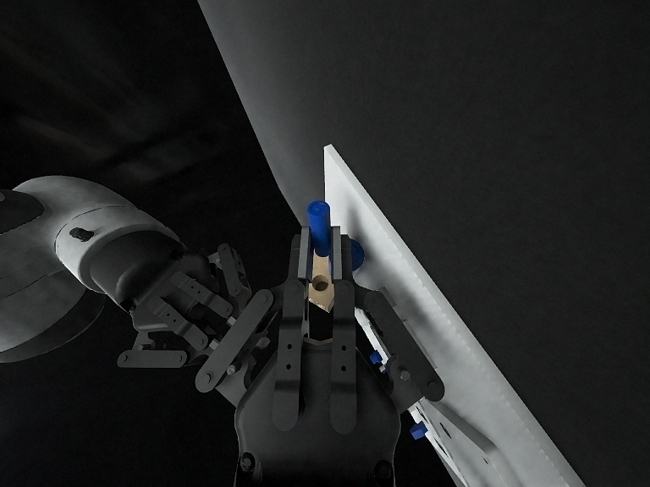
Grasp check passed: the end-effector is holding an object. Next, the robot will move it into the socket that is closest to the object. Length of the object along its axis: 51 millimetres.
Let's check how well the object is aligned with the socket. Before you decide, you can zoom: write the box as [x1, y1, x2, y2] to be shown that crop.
[270, 200, 380, 310]
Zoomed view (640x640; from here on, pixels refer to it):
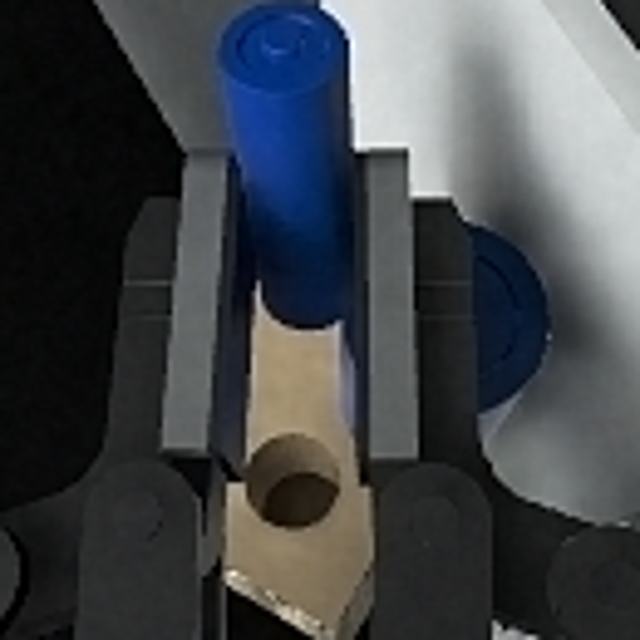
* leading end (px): (309, 291)
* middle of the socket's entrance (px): (292, 481)
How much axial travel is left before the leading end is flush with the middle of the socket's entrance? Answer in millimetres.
Unclear from this far: about 72 to 96 mm. A closer look would help.
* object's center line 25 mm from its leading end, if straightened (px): (293, 210)
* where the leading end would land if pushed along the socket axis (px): (339, 441)
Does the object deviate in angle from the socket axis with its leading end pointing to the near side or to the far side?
near side
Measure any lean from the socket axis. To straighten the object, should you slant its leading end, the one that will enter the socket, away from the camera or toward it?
away
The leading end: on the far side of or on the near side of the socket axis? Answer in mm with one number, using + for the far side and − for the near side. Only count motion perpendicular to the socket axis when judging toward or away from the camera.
5.3
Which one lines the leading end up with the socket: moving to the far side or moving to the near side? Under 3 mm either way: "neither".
near side
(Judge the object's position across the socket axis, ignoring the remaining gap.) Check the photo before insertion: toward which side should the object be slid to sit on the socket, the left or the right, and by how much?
The left, 11.4 mm
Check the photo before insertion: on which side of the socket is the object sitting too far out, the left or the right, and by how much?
The right, 11.4 mm
